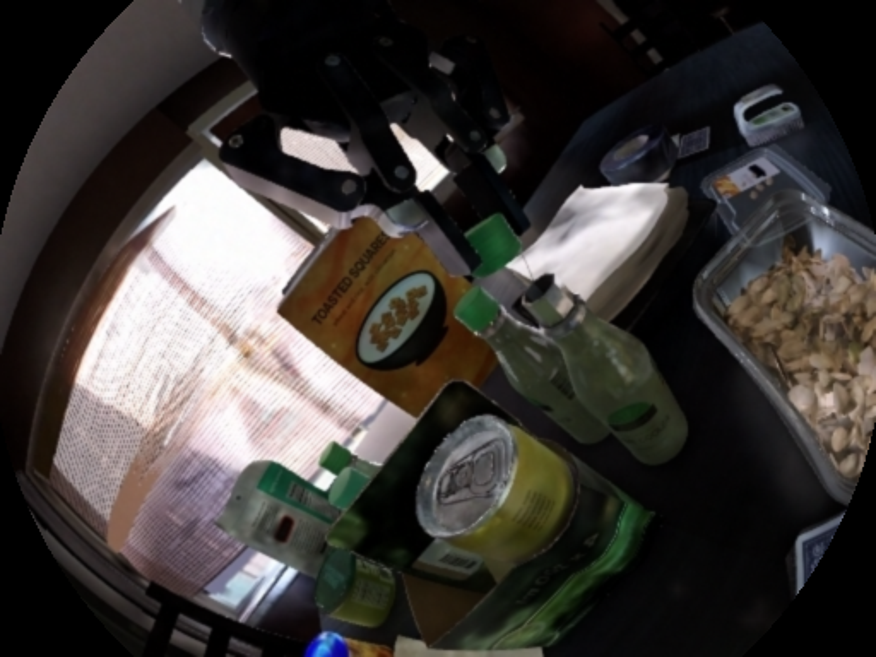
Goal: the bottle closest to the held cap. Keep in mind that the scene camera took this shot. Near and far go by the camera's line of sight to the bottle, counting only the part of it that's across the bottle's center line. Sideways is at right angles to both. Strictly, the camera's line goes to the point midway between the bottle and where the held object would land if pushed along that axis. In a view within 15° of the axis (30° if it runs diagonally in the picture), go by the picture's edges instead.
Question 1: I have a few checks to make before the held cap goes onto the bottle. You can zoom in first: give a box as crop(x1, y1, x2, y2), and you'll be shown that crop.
crop(410, 170, 590, 350)
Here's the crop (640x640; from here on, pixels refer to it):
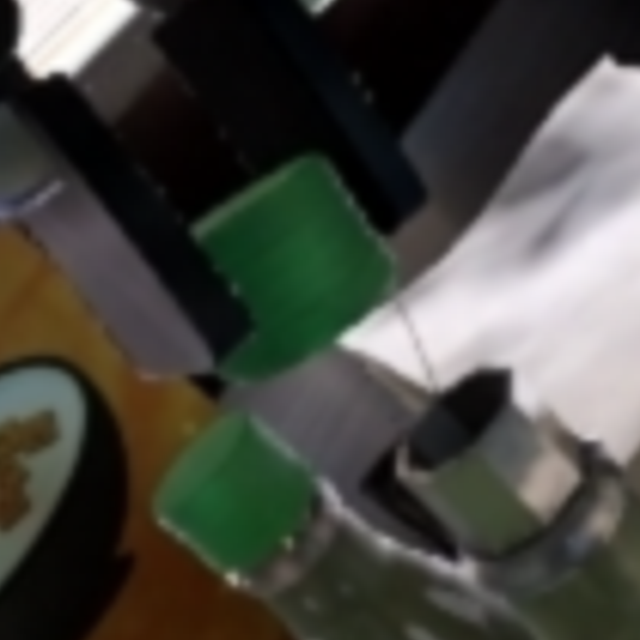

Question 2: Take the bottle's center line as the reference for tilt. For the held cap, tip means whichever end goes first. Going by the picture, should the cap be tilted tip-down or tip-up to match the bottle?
tip-up

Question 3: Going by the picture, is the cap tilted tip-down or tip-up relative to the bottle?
tip-down

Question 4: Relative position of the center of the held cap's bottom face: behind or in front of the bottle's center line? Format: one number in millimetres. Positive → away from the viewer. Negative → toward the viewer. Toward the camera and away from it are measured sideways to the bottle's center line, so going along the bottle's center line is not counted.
+0.7
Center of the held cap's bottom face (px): x=315, y=329
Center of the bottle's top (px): x=454, y=421
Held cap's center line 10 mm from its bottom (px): x=269, y=262
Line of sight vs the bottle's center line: 65 deg
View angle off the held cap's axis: 78 deg
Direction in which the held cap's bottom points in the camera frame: [0.59, 0.76, 0.27]
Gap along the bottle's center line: 21.4 mm
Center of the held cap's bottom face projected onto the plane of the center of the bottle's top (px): x=429, y=442
